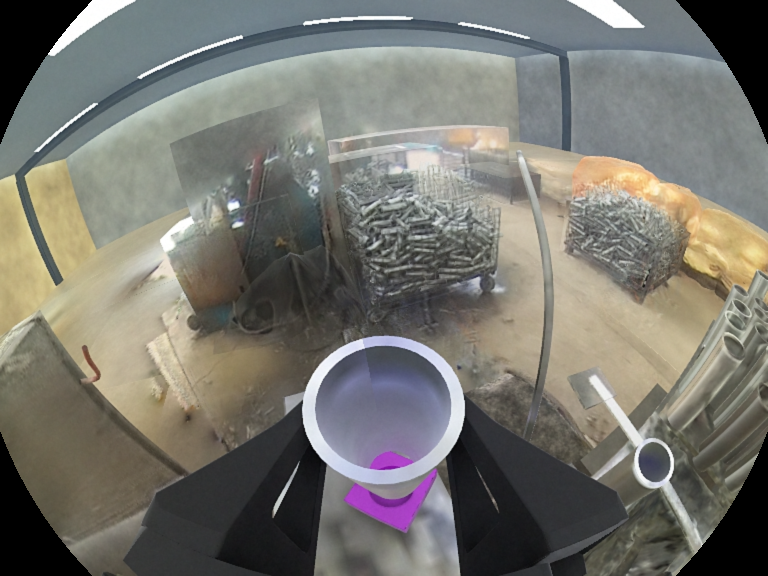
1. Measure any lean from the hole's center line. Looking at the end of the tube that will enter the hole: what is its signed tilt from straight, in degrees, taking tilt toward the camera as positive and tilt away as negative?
-13°
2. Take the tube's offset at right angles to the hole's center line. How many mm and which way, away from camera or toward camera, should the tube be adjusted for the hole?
7.9 mm away from the camera.
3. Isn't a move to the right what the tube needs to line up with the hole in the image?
No
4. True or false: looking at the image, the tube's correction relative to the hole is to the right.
False
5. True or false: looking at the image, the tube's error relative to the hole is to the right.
True
